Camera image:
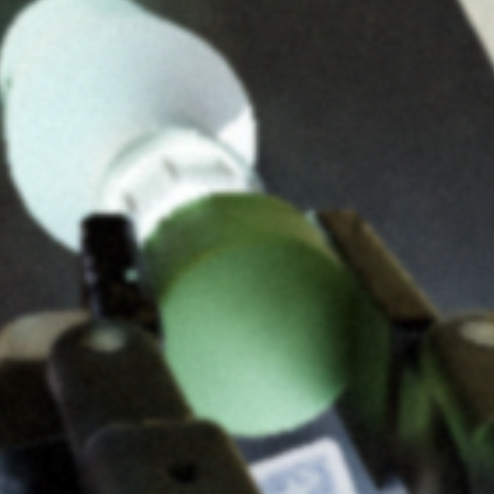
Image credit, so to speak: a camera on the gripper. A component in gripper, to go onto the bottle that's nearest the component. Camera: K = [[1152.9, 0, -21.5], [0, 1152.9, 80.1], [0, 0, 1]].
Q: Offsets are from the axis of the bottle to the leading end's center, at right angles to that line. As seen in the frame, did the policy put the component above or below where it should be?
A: Below
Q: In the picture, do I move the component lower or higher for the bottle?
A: Move it higher in the picture.
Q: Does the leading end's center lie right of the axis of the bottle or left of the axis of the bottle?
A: right
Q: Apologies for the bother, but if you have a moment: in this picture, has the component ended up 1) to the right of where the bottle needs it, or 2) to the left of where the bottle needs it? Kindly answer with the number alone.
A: 1
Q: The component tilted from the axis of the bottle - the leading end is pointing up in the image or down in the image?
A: up
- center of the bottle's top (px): (202, 247)
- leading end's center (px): (230, 285)
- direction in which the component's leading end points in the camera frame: [0.02, -0.25, 0.97]
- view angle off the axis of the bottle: 21°
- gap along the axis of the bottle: 5.5 mm
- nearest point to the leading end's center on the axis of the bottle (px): (211, 259)
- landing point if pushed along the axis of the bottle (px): (221, 272)
